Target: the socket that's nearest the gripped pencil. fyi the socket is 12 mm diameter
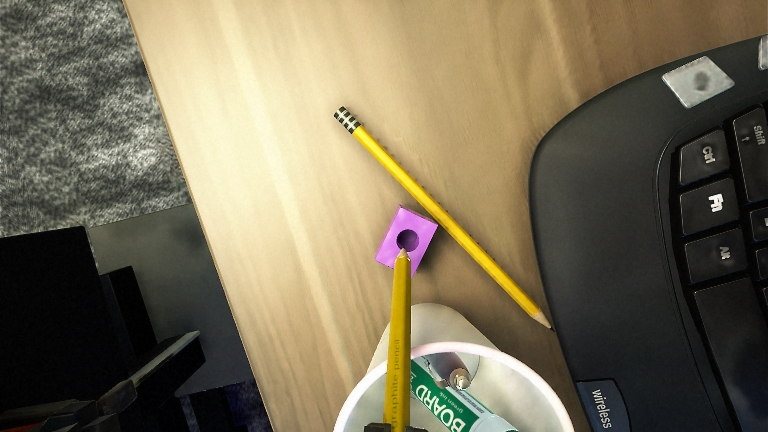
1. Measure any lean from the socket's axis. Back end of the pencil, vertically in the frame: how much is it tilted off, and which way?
18°, down
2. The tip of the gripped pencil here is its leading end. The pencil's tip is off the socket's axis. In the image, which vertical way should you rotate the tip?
Down
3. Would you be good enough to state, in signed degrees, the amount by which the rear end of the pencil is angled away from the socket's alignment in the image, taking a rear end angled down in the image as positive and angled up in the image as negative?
+18°
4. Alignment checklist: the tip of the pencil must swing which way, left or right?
left
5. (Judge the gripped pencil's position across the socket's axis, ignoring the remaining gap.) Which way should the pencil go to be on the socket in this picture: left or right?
right
